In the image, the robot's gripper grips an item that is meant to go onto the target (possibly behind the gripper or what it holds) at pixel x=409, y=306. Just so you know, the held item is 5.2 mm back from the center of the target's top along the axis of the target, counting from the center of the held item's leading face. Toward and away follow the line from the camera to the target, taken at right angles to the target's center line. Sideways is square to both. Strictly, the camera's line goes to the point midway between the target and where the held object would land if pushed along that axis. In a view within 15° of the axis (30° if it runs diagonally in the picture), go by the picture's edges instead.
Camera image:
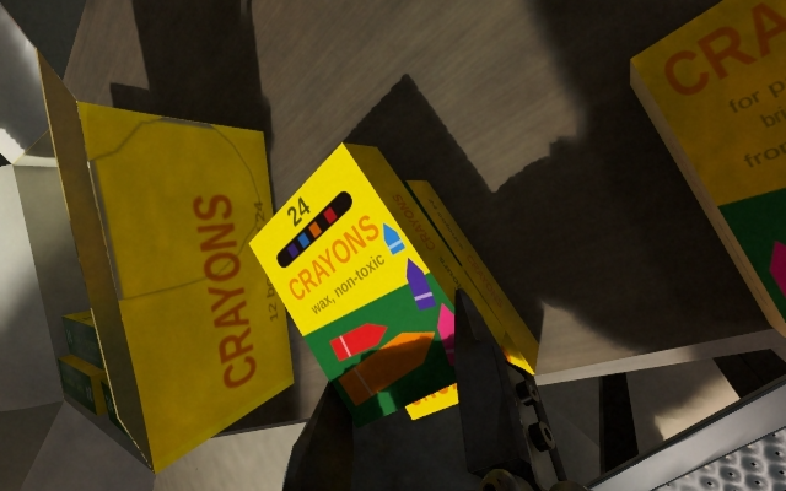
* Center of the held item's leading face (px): (381, 275)
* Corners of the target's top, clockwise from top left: (320, 258), (406, 179), (536, 375), (412, 420)
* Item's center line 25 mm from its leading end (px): (352, 288)
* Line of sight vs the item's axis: 31 deg
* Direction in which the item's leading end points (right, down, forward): [0.45, -0.13, 0.89]
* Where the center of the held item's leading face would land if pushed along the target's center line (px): (387, 272)
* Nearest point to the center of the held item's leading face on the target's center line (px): (403, 310)
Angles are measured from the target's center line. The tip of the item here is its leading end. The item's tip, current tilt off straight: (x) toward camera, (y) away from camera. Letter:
y
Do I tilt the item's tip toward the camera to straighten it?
Yes.
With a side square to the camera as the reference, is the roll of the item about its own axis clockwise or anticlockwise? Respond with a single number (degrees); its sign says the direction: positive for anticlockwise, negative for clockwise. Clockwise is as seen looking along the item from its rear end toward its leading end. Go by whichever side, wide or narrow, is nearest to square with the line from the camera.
11
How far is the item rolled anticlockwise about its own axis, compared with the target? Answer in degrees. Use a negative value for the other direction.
1
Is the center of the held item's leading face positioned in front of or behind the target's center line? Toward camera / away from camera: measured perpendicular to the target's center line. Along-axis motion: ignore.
Behind
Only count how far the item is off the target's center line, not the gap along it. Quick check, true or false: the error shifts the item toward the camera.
False
